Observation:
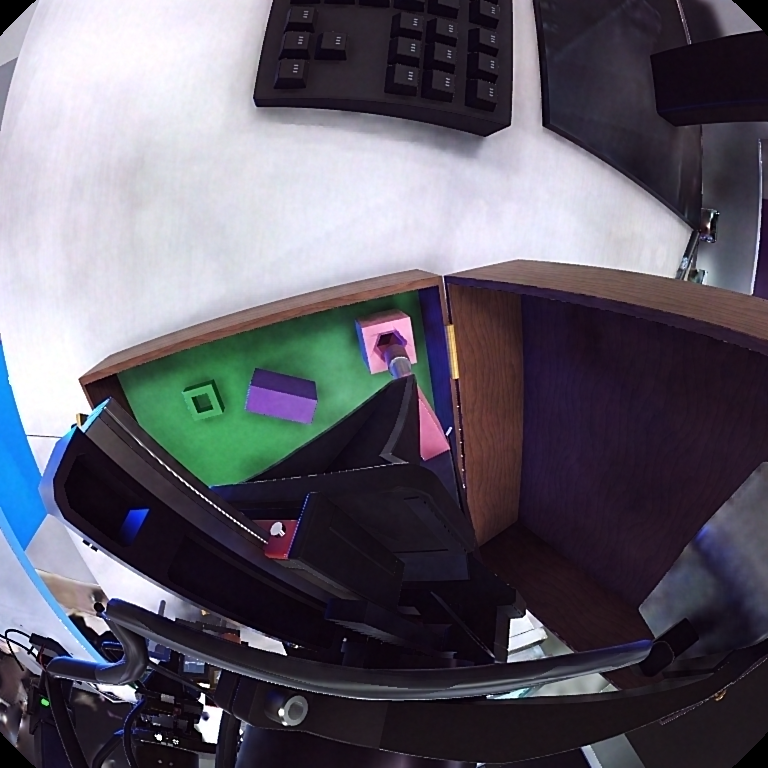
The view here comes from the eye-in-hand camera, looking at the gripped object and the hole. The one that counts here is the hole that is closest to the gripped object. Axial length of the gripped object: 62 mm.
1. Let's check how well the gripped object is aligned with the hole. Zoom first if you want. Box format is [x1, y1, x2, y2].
[340, 300, 440, 400]
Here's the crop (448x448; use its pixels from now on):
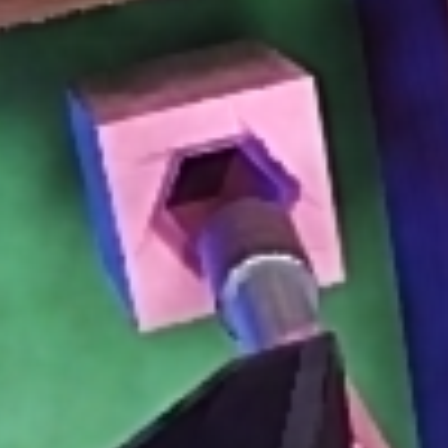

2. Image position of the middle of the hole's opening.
[224, 206]

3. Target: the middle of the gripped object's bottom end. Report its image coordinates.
[248, 241]

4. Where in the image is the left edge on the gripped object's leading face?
[198, 242]

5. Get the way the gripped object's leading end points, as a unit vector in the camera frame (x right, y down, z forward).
[-0.14, -0.54, 0.83]

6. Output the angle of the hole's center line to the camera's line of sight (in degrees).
22 deg

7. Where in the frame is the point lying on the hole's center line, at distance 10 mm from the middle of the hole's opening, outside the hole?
[246, 231]

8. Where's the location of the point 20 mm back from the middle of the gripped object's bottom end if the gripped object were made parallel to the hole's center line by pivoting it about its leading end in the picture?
[296, 299]

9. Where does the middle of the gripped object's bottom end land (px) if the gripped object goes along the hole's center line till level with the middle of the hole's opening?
[236, 227]

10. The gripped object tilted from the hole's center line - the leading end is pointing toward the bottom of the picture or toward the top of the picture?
up

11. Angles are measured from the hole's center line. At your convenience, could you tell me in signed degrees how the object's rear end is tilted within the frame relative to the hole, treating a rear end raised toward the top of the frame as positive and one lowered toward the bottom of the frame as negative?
-10°

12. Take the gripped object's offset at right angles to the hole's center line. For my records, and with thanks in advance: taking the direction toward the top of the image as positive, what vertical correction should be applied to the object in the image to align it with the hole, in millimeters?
+2.7 mm

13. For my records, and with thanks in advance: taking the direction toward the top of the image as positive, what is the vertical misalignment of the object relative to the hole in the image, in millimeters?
-2.7 mm
